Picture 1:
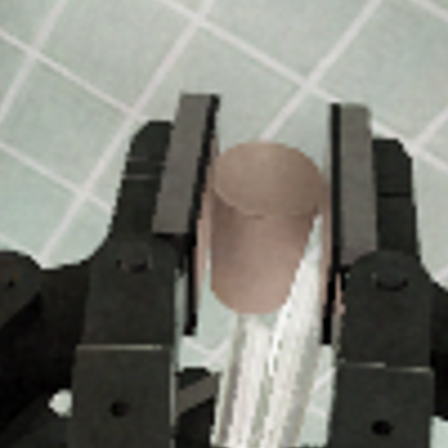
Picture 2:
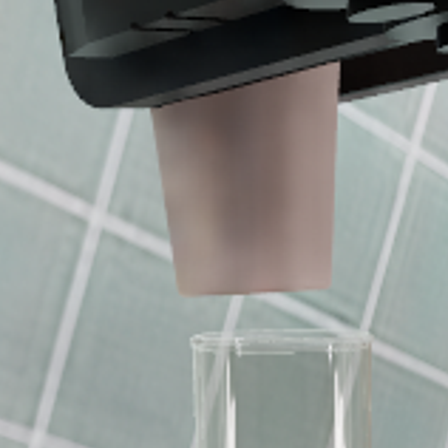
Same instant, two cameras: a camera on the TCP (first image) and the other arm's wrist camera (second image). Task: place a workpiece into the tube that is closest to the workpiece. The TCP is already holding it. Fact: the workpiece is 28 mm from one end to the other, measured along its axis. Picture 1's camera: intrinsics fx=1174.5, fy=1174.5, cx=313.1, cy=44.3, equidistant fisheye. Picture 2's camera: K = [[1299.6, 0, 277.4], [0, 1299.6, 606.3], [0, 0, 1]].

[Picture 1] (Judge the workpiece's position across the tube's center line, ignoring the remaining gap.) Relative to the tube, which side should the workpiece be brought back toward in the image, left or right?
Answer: Right
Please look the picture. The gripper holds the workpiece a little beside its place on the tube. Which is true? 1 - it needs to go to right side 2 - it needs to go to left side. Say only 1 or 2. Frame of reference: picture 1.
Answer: 1
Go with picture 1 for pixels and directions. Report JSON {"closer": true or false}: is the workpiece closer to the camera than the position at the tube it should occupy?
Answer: {"closer": true}
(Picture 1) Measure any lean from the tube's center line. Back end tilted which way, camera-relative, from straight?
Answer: Away from the camera.
